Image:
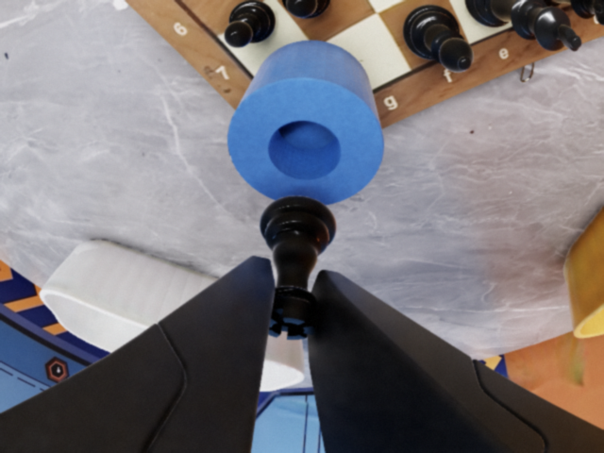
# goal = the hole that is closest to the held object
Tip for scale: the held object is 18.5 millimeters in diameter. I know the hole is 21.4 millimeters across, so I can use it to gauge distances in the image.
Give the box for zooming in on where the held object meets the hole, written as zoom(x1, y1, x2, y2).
zoom(110, 90, 470, 450)
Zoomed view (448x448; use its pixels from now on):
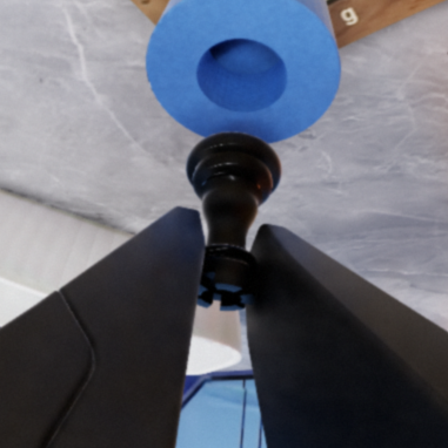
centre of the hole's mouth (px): (241, 77)
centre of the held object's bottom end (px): (234, 164)
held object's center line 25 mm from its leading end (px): (222, 279)
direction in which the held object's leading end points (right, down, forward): [0.07, -0.73, 0.68]
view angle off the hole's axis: 36.0°
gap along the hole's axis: 24.3 mm
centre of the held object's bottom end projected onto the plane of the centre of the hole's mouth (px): (243, 89)

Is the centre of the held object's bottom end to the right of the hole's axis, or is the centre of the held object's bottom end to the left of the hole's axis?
right

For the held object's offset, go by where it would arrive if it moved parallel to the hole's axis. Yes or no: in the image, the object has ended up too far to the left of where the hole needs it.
No

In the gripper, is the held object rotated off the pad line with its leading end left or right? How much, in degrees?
right, 2.3°

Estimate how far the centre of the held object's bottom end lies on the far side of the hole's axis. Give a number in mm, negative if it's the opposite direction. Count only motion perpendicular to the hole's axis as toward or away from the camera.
+3.3

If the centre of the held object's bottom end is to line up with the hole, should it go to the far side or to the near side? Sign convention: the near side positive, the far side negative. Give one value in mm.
+3.3

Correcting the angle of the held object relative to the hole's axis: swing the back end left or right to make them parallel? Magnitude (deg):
left, 0.6°

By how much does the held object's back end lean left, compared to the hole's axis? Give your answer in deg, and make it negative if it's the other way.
-0.6
